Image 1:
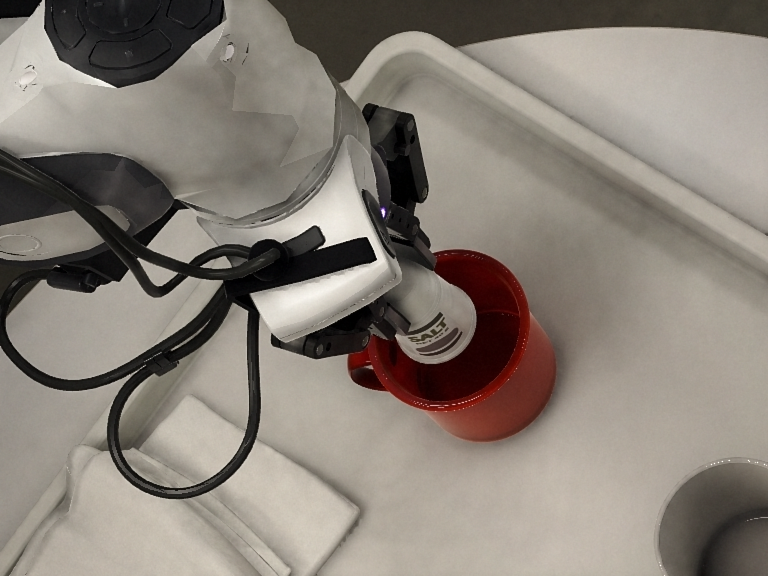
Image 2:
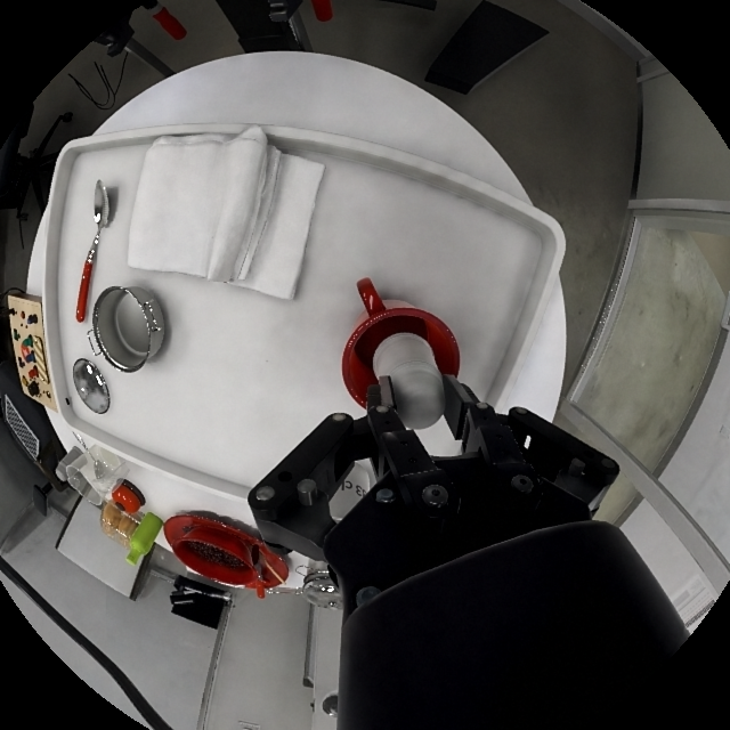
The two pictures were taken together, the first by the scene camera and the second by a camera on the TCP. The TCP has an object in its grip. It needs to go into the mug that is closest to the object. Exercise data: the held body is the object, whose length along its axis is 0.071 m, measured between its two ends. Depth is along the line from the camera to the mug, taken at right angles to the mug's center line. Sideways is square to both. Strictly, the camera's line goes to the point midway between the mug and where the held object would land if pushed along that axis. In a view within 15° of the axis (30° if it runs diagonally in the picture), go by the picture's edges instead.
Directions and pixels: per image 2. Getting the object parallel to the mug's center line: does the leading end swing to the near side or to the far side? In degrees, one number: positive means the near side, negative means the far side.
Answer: +1

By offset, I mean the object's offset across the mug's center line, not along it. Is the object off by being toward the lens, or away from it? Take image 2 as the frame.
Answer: Toward the lens, 5.4 mm.

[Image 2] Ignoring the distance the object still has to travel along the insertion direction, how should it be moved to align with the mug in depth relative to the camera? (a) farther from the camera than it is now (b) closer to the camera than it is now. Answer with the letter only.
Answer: a

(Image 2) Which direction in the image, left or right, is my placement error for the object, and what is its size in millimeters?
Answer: Right, 2.0 mm

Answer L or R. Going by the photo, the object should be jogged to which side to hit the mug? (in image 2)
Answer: L
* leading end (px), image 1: (436, 324)
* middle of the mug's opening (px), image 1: (447, 327)
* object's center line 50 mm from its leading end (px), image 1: (405, 292)
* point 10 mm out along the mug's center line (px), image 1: (441, 321)
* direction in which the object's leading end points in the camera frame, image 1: [0.34, 0.34, 0.88]
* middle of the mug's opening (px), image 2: (403, 368)
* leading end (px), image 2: (403, 362)
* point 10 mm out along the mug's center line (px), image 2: (405, 373)
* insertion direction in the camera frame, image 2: [-0.03, -0.37, 0.93]
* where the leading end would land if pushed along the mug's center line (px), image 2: (403, 361)
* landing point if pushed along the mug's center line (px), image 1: (437, 325)
